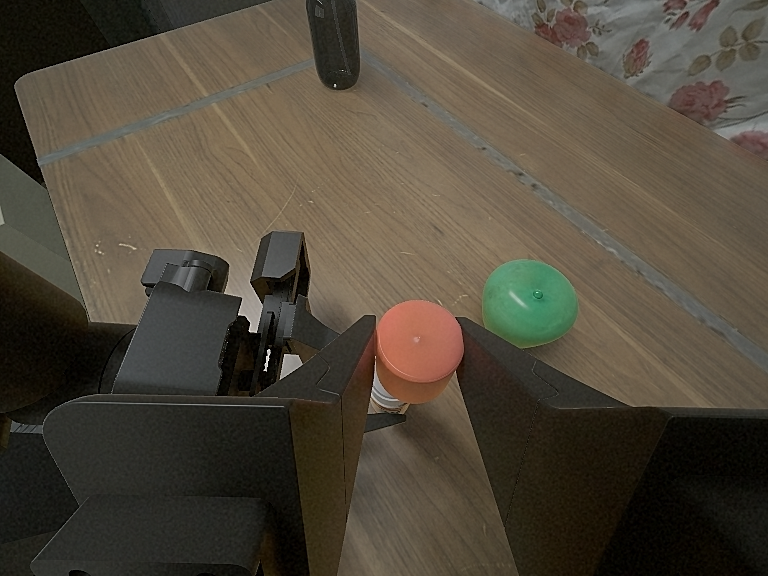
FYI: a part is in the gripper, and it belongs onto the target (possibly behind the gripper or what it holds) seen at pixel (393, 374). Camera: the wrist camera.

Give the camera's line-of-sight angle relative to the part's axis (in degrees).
20

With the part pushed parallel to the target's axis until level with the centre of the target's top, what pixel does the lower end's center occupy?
[406, 383]

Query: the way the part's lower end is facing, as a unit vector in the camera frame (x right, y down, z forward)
[-0.01, 0.54, 0.84]

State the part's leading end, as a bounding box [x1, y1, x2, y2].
[375, 330, 450, 403]

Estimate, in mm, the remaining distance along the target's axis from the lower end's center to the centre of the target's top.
Can't tell exactly from nearly end-on: roughly 34 to 51 mm. A look from the side would settle it.

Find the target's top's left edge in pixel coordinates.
[367, 374]

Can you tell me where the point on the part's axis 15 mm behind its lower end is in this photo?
[417, 349]

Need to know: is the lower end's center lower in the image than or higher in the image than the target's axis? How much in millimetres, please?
4.5 mm lower

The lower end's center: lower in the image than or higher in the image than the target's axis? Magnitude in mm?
4.5 mm lower

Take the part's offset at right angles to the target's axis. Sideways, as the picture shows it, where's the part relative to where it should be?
Too far right

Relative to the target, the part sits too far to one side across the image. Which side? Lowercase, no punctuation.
right

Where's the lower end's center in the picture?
[413, 364]

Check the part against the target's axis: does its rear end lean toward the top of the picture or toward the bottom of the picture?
Up

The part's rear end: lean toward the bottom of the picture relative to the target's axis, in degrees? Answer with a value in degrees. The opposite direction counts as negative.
-6
